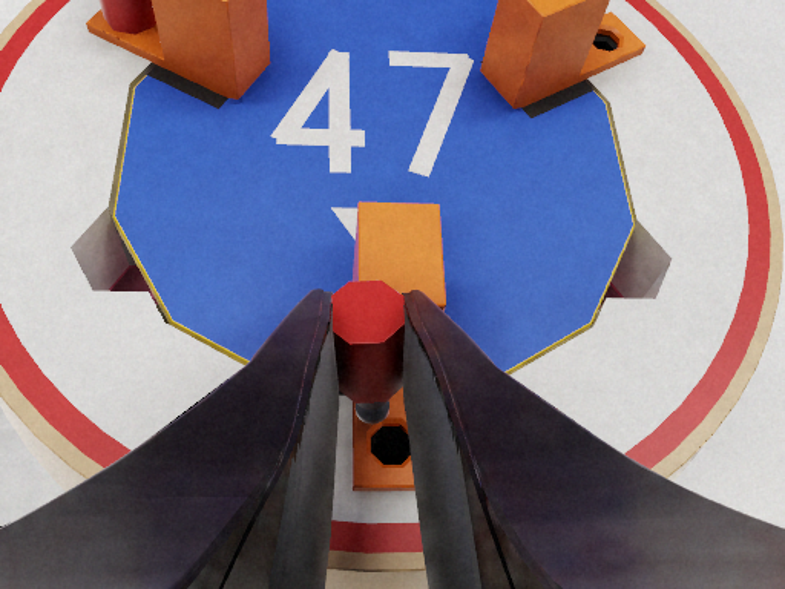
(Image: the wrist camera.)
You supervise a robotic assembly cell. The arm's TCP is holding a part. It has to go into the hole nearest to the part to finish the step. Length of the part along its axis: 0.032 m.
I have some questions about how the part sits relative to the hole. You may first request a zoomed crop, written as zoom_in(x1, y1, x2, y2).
zoom_in(290, 320, 520, 550)
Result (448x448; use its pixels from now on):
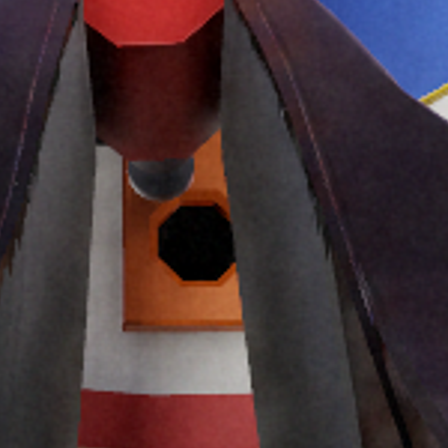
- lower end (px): (162, 191)
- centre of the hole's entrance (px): (198, 237)
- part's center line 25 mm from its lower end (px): (151, 31)
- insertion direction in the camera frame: [-0.09, 0.49, 0.87]
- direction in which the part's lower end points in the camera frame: [0.02, 0.63, 0.77]
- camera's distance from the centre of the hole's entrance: 14.2 cm
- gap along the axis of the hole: 1 mm
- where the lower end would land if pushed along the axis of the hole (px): (161, 196)
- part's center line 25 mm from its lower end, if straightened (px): (185, 77)

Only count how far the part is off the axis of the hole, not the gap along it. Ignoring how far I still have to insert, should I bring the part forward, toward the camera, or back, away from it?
I should bring it forward.

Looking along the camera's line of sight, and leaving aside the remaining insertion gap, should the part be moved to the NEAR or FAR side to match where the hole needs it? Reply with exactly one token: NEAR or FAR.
NEAR

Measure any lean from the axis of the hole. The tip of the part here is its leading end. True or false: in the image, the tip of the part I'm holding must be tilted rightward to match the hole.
False

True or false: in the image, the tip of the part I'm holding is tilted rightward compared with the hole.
True

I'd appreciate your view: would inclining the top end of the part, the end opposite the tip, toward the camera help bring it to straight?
Yes

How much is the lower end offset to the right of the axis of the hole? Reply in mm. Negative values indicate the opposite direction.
-4
